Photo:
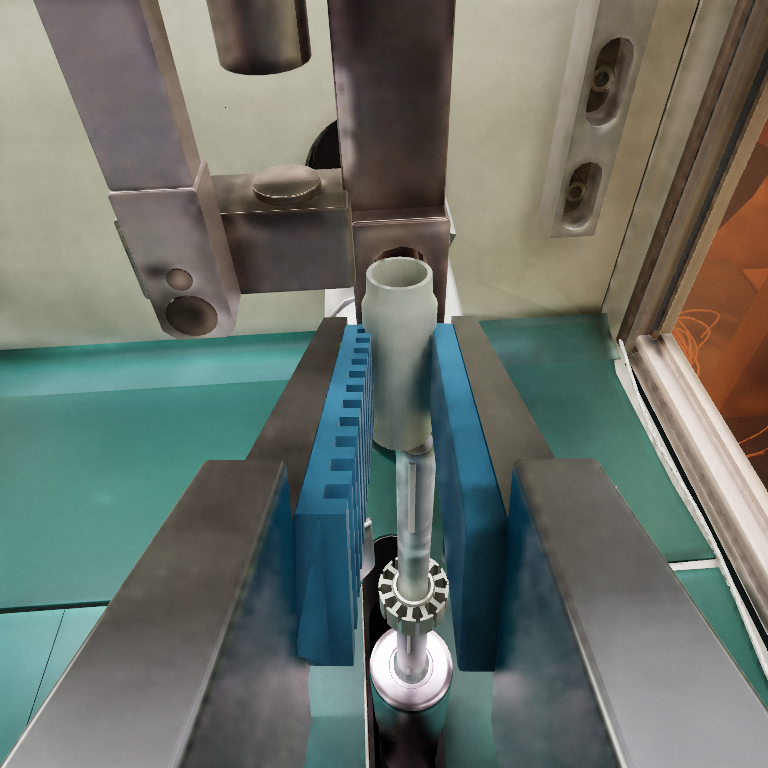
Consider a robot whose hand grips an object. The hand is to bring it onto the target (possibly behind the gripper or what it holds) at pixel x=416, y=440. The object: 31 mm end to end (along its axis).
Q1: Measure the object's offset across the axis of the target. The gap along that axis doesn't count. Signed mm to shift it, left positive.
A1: -3 mm
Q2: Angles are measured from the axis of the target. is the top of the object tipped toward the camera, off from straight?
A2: no
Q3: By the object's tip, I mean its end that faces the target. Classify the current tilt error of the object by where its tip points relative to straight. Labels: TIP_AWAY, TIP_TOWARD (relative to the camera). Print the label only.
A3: TIP_TOWARD
